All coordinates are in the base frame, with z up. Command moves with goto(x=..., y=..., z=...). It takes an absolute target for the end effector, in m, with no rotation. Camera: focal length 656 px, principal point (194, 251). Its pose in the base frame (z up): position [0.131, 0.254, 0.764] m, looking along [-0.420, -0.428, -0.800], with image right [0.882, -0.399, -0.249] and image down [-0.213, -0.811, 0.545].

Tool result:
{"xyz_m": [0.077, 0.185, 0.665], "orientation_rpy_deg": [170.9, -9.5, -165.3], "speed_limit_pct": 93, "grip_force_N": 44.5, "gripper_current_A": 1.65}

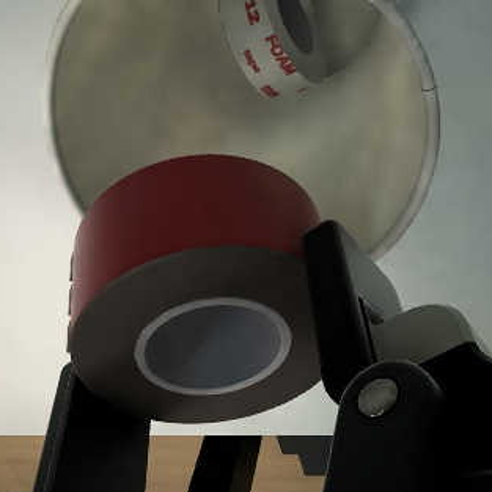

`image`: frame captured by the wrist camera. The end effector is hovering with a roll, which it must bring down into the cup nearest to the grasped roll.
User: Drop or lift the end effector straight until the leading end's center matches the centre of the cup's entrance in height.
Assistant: goto(x=0.077, y=0.185, z=0.647)
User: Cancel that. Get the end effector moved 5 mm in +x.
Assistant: goto(x=0.082, y=0.185, z=0.665)
